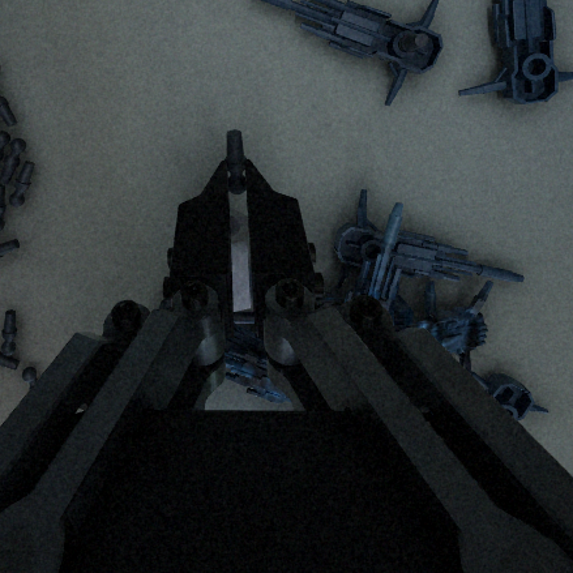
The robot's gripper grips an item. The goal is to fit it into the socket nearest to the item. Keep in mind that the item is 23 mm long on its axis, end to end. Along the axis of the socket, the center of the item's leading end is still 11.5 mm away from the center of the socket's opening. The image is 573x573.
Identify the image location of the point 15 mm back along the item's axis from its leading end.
x=235, y=154
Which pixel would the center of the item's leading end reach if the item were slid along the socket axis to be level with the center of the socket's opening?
x=239, y=219
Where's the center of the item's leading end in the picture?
x=237, y=193
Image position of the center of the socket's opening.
x=222, y=226
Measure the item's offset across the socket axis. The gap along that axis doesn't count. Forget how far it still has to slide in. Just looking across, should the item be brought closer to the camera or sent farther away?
closer
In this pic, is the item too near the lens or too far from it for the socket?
Too far
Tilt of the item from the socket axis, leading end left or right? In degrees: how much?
0.2° left
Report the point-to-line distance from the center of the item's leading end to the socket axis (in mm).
6.9
